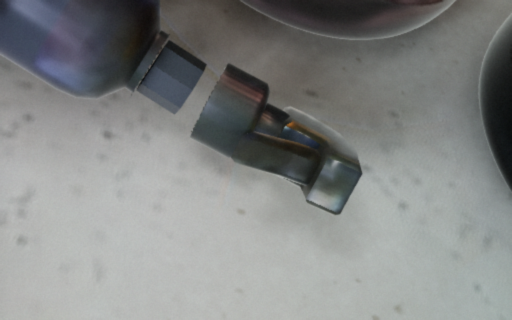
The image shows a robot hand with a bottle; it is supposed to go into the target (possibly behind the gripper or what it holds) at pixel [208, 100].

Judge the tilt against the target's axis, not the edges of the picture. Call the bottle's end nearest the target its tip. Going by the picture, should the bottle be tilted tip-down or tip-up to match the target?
tip-up
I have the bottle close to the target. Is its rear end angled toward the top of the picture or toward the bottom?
Top
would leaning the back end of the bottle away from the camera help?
yes
